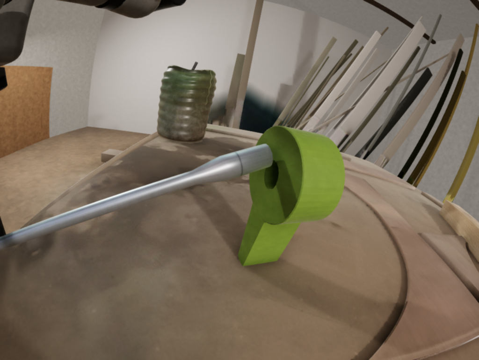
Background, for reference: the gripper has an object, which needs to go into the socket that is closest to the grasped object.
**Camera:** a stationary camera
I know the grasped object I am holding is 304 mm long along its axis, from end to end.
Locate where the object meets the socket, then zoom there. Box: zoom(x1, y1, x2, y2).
zoom(170, 70, 300, 200)
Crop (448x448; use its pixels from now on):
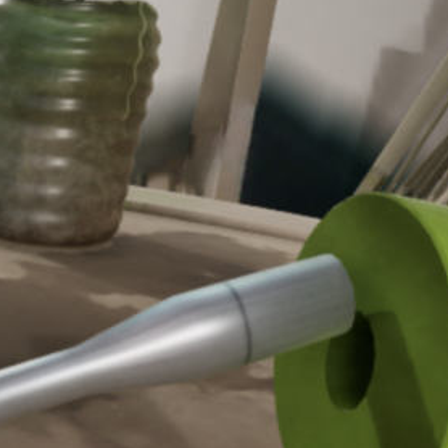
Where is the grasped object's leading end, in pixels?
[335, 293]
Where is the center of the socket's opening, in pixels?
[348, 361]
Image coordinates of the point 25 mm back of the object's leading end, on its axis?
[211, 334]
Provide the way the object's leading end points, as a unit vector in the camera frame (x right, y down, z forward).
[0.89, -0.32, 0.34]
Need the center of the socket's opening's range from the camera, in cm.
14.2 cm
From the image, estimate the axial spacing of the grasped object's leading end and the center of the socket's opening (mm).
5.0
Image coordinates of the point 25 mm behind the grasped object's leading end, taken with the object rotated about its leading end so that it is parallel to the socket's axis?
[207, 280]
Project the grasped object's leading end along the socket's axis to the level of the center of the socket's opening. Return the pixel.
[358, 295]
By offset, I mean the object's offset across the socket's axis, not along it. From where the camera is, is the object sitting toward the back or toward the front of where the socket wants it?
front
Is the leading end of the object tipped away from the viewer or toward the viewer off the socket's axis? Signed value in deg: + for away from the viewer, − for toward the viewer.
-1.1
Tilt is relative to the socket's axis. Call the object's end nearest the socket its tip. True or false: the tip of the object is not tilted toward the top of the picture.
False
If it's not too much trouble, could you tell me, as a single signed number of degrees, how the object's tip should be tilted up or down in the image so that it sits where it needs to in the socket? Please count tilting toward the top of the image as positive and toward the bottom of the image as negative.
-20.8°
